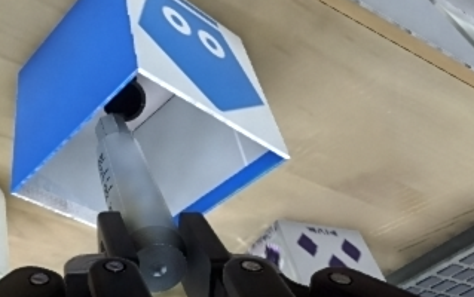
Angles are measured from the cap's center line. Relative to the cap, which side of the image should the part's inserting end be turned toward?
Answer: Right

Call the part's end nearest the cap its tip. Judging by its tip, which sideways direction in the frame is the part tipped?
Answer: Left

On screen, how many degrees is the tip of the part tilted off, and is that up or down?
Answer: 14°, up

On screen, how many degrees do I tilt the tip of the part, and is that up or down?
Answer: 14°, down

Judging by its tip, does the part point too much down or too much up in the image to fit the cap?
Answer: up

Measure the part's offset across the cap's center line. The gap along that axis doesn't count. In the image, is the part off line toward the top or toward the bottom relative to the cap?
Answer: Toward the bottom

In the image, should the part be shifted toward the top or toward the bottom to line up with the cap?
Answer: Toward the top

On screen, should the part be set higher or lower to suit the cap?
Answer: higher

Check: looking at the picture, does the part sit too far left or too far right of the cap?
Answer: Too far left

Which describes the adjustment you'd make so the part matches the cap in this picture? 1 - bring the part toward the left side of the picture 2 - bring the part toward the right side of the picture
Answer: 2

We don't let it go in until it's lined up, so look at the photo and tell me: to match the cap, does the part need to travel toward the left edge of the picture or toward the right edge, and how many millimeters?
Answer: Toward the right edge, 7 mm
